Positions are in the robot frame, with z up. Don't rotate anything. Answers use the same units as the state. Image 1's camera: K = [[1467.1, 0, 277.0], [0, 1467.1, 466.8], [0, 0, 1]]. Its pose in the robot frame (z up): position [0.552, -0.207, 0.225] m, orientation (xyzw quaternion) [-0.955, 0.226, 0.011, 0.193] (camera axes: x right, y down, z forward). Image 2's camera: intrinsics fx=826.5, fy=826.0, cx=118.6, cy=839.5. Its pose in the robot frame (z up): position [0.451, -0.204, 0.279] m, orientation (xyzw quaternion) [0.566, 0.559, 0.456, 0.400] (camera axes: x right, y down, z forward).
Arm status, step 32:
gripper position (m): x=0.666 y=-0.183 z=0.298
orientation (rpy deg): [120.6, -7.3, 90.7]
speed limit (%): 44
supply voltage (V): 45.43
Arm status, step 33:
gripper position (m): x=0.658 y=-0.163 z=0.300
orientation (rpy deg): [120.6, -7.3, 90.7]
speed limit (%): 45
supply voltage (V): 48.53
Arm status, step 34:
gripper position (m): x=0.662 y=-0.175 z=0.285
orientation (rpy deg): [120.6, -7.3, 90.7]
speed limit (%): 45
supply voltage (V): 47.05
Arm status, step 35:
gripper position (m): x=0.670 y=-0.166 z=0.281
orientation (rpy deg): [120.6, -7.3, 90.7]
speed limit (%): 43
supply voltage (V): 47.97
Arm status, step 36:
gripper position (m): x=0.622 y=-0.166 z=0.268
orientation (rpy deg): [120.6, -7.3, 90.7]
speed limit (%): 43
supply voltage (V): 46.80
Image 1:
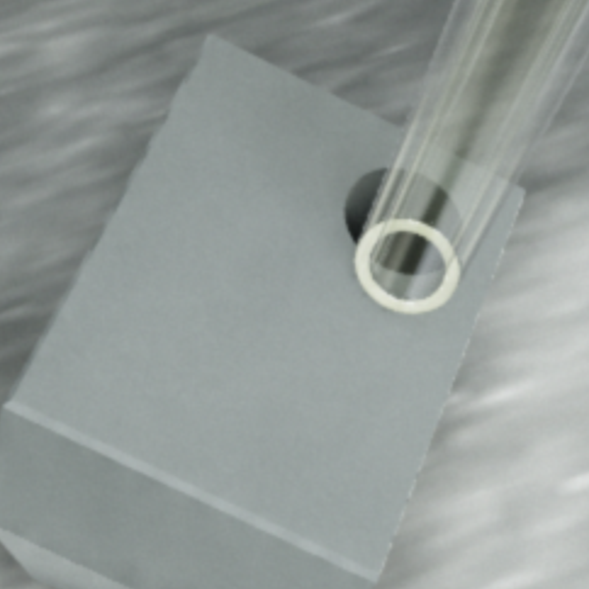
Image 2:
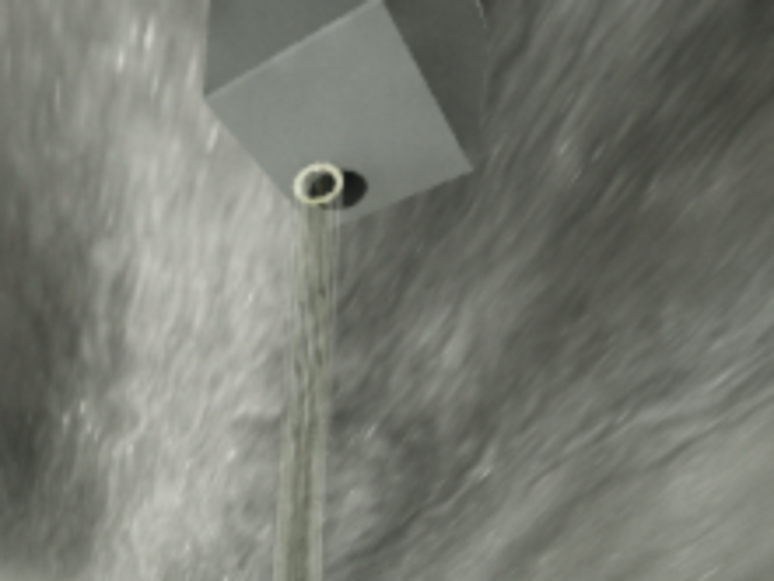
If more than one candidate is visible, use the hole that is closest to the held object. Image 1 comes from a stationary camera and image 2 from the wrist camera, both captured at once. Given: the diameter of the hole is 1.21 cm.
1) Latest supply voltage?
46.80 V
